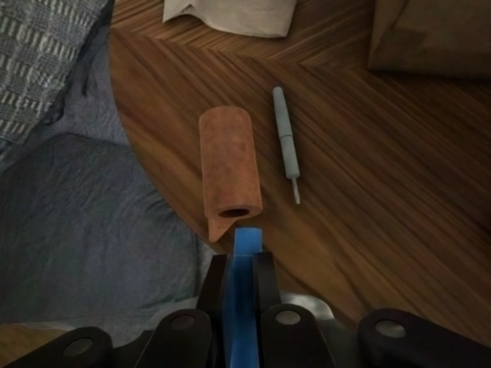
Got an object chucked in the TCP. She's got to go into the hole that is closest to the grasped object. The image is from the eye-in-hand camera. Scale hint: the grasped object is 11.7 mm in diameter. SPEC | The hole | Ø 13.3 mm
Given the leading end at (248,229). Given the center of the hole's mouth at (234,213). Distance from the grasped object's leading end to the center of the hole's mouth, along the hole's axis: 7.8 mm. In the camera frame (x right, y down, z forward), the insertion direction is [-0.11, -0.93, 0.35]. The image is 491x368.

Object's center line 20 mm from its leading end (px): (247,282)
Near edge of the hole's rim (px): (233,209)
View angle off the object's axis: 83°
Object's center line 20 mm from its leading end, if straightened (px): (254,282)
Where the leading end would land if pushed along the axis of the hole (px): (246,210)
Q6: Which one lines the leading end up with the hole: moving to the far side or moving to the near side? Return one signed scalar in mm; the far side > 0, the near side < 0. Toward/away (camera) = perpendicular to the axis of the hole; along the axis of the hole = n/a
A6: 3
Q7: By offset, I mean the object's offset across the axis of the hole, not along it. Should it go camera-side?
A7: No.
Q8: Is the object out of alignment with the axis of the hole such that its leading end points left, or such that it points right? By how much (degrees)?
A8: 8° right
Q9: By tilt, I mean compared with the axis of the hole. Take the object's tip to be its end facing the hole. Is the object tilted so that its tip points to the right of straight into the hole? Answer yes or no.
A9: yes
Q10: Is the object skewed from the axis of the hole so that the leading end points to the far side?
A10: No
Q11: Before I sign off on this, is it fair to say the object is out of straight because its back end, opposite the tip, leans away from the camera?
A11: Yes
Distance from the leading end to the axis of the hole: 6 mm
